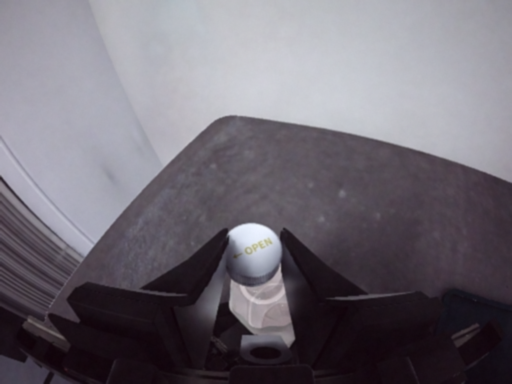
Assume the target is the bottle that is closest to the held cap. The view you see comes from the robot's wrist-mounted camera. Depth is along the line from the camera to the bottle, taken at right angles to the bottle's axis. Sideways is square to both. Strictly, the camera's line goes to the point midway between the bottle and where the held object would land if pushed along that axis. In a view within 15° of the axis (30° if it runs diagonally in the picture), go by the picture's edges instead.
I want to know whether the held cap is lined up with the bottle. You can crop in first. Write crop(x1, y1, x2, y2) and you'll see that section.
crop(210, 190, 310, 290)
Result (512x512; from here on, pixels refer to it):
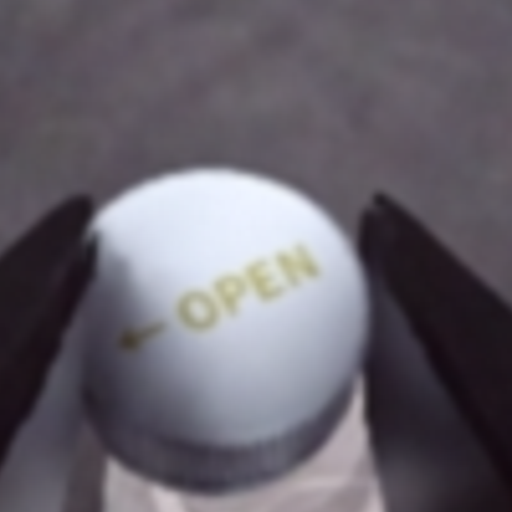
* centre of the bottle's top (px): (259, 420)
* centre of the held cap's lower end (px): (211, 361)
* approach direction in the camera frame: [0.18, 0.66, 0.73]
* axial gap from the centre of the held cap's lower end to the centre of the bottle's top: 11.3 mm
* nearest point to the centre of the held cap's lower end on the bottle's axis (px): (240, 380)
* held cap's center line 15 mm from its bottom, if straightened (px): (179, 294)
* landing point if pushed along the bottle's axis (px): (231, 402)
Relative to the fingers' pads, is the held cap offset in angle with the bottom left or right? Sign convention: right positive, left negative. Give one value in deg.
-1
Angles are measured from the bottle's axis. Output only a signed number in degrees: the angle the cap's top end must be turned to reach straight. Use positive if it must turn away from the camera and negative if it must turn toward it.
7
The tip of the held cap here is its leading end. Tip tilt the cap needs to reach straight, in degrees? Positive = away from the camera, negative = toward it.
-7°
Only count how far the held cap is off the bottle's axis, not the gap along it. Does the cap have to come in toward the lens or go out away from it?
in
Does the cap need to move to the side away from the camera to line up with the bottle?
No
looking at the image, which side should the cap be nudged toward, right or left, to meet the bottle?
right
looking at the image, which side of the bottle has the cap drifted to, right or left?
left
